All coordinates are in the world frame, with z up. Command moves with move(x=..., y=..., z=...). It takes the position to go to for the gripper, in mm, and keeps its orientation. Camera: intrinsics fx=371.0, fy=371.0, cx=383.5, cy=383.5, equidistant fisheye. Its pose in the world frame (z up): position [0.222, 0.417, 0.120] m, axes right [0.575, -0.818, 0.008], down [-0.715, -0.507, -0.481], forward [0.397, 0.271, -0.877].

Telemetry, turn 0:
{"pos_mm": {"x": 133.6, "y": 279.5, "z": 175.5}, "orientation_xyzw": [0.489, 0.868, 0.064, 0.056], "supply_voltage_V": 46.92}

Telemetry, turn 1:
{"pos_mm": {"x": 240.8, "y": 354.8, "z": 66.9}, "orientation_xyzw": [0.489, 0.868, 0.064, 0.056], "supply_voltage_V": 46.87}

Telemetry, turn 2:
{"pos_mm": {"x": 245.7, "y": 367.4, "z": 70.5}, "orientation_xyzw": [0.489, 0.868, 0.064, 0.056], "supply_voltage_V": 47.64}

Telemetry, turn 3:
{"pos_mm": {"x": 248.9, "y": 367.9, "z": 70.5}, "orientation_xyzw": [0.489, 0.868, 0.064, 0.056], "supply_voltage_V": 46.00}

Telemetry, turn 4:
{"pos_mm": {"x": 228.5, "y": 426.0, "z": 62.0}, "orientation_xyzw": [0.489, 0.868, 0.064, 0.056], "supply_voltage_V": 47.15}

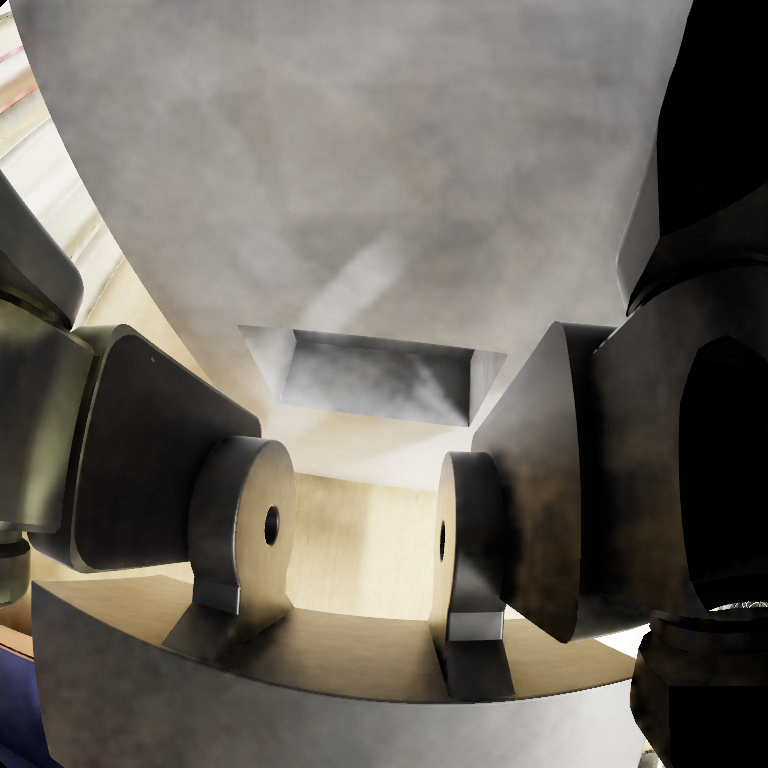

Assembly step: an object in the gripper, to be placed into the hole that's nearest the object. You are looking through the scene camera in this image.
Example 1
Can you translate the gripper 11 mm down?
move(x=228.5, y=426.0, z=51.0)
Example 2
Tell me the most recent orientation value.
[0.489, 0.868, 0.064, 0.056]
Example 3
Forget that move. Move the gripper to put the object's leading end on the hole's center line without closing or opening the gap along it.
move(x=228.2, y=426.6, z=59.8)
